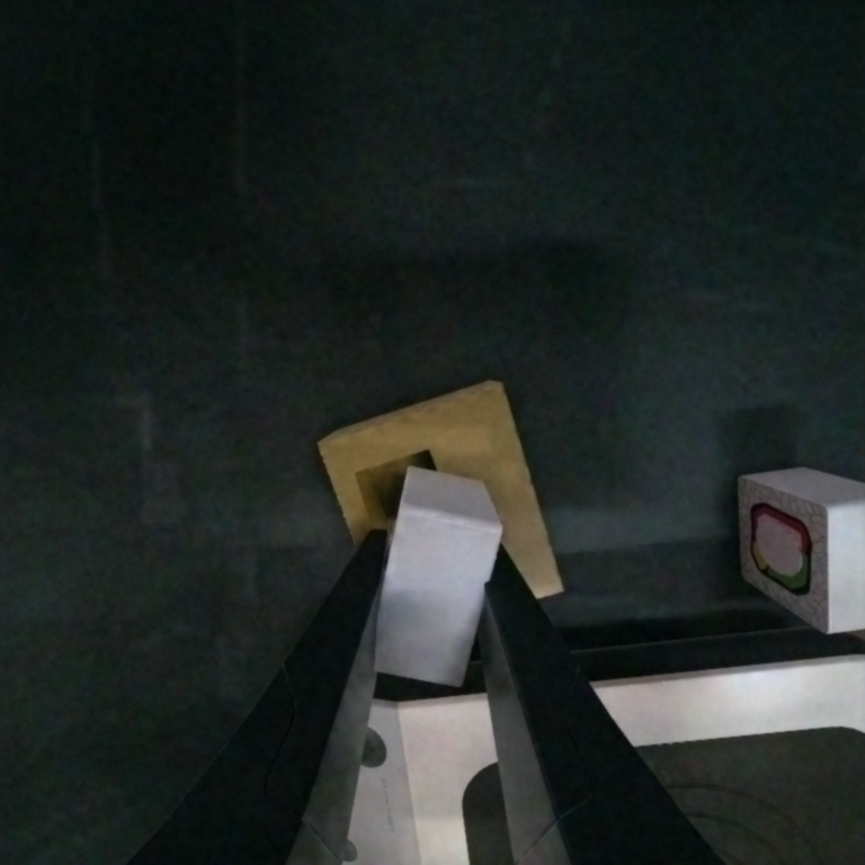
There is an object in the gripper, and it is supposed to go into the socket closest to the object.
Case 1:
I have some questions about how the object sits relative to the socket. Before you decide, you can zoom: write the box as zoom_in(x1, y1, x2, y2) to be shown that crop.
zoom_in(290, 420, 560, 690)
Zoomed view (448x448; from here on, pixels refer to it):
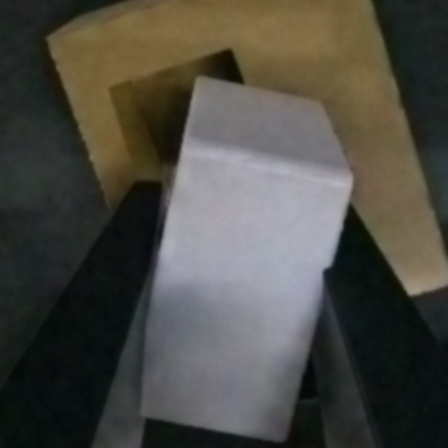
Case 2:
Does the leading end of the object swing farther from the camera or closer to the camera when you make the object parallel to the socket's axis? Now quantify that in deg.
1° farther
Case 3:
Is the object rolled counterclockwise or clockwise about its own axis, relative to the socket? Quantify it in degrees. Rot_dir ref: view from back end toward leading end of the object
30° clockwise
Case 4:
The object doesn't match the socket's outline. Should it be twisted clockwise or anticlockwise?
anticlockwise
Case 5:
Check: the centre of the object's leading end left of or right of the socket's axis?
right
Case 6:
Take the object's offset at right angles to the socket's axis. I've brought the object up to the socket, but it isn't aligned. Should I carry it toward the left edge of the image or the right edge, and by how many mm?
The left edge, 5 mm
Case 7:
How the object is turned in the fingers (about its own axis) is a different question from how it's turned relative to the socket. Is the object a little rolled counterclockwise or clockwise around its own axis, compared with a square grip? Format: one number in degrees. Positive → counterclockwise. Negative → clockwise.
-12
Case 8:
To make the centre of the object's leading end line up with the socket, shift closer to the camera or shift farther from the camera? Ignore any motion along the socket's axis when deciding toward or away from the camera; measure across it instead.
closer
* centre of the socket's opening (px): x=205, y=172
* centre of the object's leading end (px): x=235, y=191
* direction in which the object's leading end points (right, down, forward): [-0.01, -0.17, 0.99]
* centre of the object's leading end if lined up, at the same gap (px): x=205, y=175
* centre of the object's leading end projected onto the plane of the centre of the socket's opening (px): x=235, y=188
